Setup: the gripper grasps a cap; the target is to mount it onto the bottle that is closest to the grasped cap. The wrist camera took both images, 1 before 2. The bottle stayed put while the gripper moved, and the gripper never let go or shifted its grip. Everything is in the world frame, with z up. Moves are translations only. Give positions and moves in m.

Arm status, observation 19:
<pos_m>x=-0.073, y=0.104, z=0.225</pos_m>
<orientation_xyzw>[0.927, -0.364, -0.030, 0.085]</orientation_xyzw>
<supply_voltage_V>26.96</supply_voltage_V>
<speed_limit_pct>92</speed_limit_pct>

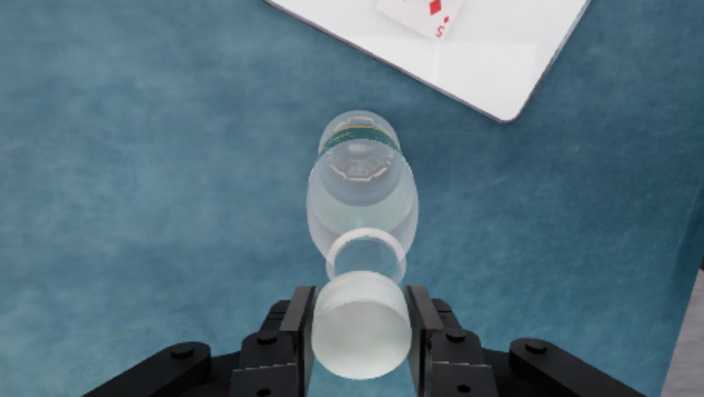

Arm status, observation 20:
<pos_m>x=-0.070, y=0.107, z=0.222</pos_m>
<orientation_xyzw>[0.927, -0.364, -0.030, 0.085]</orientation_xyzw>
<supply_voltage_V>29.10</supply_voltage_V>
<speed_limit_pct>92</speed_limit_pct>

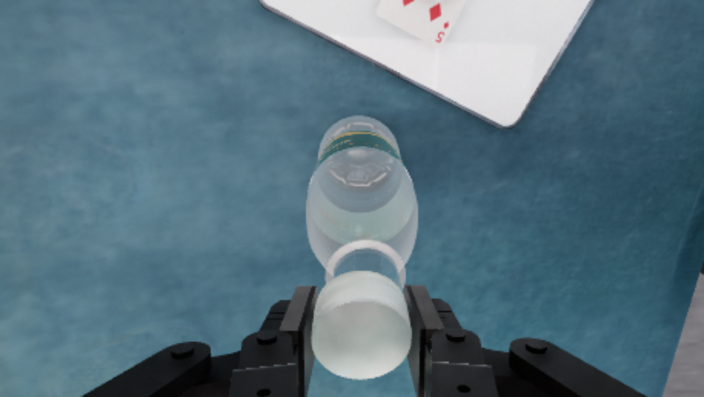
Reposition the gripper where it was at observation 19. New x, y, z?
x=-0.073, y=0.104, z=0.225
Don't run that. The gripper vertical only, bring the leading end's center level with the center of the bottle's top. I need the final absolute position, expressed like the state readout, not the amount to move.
x=-0.070, y=0.107, z=0.218
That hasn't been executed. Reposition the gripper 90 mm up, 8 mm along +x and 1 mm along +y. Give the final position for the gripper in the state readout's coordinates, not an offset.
x=-0.062, y=0.108, z=0.312
